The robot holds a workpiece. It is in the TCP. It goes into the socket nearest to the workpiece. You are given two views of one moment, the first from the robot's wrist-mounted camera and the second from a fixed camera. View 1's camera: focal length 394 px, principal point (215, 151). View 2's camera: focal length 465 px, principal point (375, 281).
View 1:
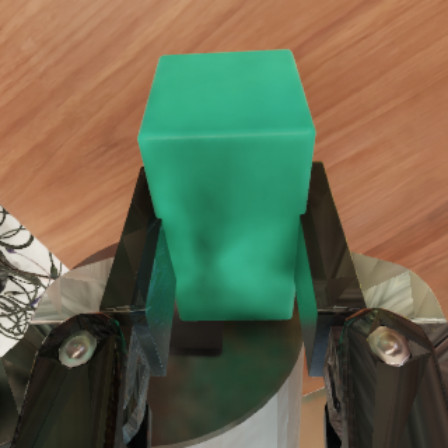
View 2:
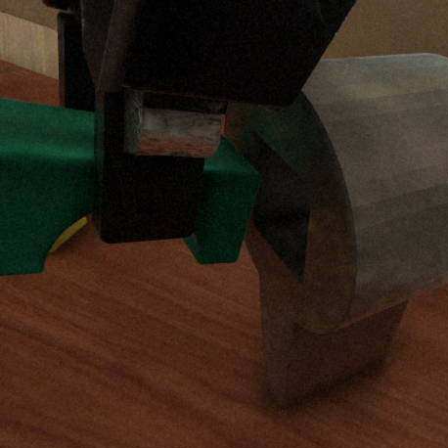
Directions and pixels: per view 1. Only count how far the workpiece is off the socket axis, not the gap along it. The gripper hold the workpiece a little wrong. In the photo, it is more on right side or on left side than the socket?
Right side

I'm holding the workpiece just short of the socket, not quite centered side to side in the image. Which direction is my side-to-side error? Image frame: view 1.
Rightward.

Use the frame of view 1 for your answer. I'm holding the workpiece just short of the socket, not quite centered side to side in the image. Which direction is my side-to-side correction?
Leftward.

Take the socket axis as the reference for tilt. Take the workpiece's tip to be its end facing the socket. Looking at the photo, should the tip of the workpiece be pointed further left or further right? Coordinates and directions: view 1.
It should be pointed further left.

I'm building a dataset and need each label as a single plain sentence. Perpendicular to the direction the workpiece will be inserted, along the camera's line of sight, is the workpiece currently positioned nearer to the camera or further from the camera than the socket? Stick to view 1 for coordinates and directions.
It is positioned further from the camera.

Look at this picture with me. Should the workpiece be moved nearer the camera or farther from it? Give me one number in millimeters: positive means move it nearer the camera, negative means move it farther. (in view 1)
+3 mm

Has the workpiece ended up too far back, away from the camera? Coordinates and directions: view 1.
Yes

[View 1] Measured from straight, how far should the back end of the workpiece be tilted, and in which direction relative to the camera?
17°, away from the camera

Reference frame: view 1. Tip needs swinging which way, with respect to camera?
Toward the camera.
